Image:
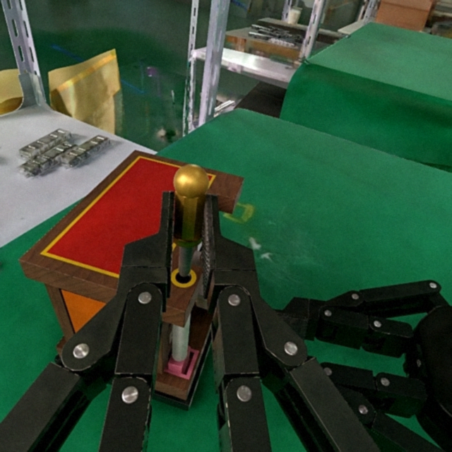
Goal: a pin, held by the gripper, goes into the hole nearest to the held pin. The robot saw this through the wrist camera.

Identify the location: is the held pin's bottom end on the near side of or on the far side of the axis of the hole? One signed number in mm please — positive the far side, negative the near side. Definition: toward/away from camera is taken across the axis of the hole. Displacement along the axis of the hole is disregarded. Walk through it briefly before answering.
Lower end at (184, 274), hole at (183, 277)
Gap along the axis ≈ 5.5 mm
Pushed straight in, it lands at (183, 281)
Its miss has a component of 4.0 px to the near side
Scale that way ≈ 1.55 px/mm
Offset = 4.0 / 1.55 = 2.6 mm
Answer: -2.6
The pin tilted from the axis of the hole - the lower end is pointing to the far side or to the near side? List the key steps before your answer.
If it were straight, the pin would be seen about 40° from end-on
It's seen about 42° from end-on
Its top leans 42 - 40 = 2° to the far side, so its lower end points to the near side
Answer: near side
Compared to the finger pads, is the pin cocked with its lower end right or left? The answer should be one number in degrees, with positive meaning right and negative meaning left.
0
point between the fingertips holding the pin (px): (189, 206)
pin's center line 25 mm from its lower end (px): (187, 235)
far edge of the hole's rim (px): (183, 271)
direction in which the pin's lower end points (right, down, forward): [-0.13, 0.77, 0.62]
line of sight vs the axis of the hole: 40°
